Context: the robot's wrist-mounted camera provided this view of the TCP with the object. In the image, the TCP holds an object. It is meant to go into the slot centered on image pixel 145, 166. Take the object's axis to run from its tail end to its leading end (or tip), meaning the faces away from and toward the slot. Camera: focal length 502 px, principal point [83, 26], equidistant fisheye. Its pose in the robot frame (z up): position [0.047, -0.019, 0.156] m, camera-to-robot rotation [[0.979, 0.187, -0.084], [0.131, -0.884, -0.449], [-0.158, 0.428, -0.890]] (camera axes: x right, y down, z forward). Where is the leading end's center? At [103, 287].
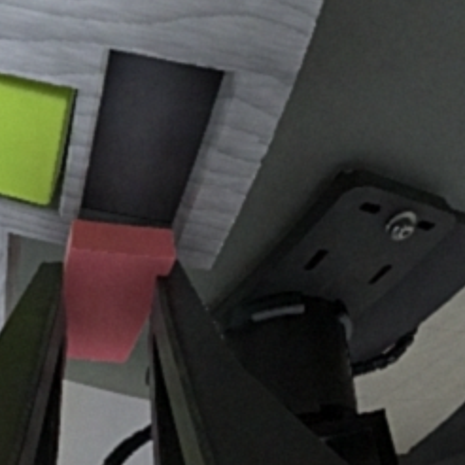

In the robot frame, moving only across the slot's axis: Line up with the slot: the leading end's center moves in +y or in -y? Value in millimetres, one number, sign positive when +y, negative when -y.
30.4

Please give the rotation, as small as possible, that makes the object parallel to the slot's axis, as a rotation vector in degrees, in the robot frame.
[1, -7, 0]

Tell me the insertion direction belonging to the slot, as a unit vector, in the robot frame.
[0.00, 0.00, -1.00]

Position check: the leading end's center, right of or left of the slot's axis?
Left

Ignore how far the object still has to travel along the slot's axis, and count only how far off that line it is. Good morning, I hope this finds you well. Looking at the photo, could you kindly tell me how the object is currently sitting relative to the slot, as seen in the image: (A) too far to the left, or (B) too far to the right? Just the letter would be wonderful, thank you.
A

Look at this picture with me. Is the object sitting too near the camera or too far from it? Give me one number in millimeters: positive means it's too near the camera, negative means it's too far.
-30.0 mm

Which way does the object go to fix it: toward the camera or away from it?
Toward the camera, 30.0 mm.

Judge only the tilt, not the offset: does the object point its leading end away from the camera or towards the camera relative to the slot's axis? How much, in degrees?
1 deg away

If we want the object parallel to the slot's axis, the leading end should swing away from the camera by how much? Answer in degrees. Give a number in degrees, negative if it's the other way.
-1

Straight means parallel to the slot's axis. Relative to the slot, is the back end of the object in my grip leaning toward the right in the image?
Yes

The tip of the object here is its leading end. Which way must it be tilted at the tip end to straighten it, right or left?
right

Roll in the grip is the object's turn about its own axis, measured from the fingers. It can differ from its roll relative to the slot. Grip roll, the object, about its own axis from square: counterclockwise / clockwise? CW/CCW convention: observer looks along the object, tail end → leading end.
Clockwise

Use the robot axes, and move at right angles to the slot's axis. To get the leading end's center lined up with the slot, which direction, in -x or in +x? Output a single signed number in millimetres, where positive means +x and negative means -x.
2.1

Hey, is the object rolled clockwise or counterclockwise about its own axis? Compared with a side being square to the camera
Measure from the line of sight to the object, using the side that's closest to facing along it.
Clockwise

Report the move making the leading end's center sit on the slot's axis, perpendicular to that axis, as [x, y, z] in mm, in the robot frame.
[2.1, 30.4, 0.0]

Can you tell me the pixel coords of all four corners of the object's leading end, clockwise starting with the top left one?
[72, 217], [173, 227], [125, 337], [48, 330]

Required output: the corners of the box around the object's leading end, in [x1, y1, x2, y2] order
[48, 217, 173, 337]

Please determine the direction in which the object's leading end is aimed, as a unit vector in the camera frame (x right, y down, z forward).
[0.03, -0.43, 0.90]

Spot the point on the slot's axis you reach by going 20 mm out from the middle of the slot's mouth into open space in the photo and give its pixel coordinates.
[136, 249]

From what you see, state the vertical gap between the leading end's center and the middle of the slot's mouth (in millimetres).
7.5

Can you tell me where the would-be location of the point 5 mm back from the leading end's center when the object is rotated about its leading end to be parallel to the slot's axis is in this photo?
[99, 306]

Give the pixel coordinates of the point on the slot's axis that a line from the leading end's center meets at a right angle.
[142, 194]

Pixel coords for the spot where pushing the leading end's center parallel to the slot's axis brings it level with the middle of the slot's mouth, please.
[107, 261]
